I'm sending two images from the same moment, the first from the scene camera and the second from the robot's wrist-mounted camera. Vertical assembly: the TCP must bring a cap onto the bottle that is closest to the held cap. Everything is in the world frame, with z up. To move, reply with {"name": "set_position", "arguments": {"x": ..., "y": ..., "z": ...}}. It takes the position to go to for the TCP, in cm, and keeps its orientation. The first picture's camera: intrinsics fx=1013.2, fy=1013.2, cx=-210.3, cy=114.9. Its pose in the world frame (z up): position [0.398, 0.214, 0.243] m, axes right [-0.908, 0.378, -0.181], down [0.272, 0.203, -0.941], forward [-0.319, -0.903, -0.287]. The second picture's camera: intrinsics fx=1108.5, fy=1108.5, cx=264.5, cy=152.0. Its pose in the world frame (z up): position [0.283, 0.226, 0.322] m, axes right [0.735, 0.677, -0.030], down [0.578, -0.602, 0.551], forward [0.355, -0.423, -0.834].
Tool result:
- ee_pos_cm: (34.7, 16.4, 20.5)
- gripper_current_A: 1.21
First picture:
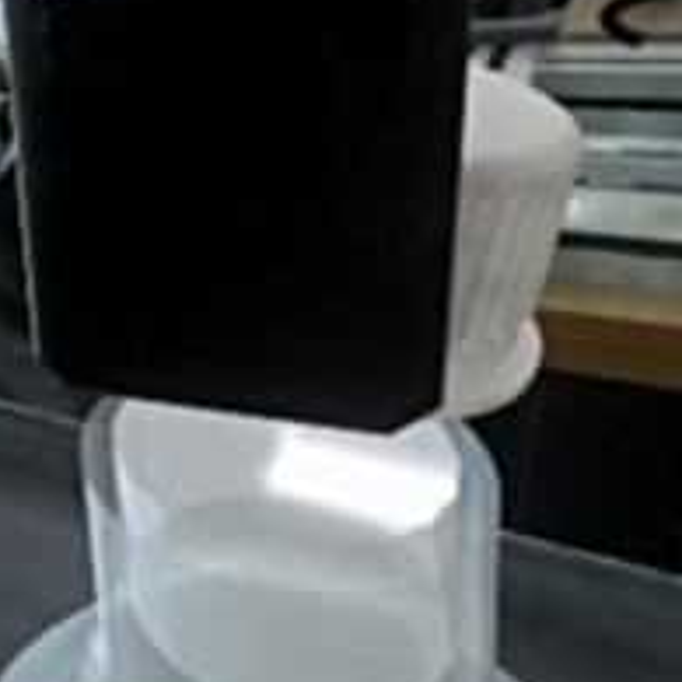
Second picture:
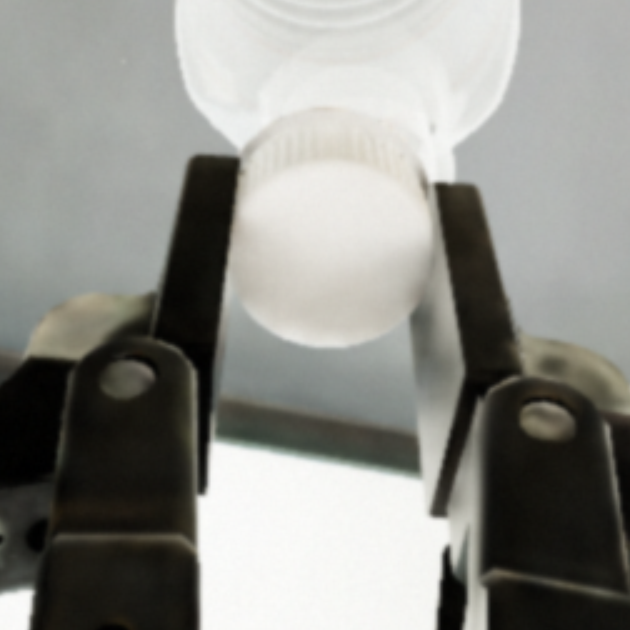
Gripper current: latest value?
1.21 A
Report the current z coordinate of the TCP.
20.5
